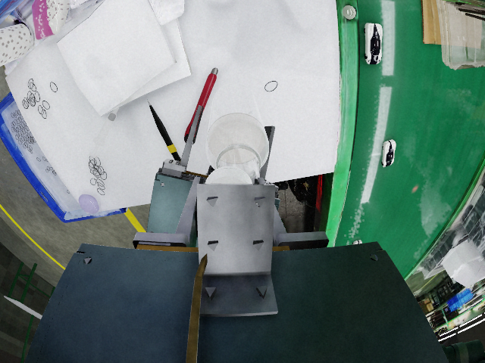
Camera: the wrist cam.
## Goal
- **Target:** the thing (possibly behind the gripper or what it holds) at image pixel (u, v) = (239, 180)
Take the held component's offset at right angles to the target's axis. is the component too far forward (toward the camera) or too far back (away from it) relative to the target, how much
too far back, 2 mm
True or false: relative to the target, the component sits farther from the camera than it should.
True
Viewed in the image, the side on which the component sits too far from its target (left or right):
Left
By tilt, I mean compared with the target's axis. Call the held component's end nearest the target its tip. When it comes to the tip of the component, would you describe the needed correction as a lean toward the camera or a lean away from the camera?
Toward
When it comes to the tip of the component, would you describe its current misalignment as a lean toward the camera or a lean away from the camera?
Away
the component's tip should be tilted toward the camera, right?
yes
